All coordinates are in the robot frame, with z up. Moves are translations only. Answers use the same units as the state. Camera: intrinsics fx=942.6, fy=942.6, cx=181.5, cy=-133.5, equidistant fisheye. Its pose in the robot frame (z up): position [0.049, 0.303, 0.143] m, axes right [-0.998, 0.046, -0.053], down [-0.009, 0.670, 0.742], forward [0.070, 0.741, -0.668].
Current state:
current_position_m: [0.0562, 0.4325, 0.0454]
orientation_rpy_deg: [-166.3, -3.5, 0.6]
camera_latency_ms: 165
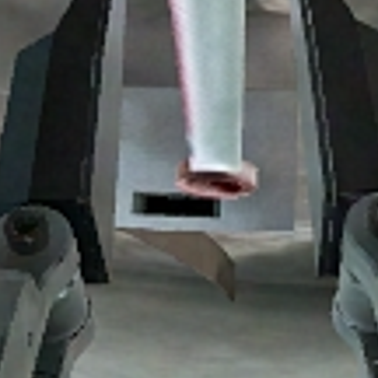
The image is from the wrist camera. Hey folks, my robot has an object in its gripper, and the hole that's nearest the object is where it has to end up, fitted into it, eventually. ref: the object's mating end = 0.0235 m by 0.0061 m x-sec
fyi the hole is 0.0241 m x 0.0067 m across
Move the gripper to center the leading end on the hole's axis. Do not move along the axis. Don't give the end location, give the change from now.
[0.0136, 0.0020, 0.0046]
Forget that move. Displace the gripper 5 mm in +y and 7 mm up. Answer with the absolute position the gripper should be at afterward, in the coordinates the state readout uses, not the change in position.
[0.0562, 0.4375, 0.0524]
